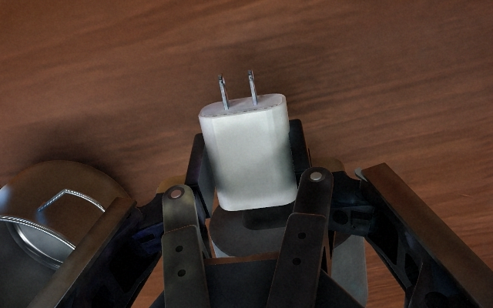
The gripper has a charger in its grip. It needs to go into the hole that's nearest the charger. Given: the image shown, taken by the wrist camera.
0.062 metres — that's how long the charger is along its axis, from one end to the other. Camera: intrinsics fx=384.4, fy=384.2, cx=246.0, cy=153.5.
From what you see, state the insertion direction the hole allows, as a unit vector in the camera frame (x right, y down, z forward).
[0.19, 0.89, 0.42]

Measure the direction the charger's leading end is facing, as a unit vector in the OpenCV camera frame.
[0.18, 0.90, 0.40]

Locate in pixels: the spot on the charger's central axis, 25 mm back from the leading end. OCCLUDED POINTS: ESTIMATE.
(250, 149)

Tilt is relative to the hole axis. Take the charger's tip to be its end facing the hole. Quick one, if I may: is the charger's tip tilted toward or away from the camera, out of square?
Toward

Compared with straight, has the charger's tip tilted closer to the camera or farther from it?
Closer to the camera.

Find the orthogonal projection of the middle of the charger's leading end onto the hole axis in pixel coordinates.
(279, 191)

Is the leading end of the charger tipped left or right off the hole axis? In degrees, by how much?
Left, 1 degree

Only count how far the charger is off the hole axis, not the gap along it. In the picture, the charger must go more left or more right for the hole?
More right

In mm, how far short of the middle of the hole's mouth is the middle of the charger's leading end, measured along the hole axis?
11.6 mm

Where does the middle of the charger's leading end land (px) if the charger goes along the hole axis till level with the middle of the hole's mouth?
(263, 215)

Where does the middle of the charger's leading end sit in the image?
(259, 195)
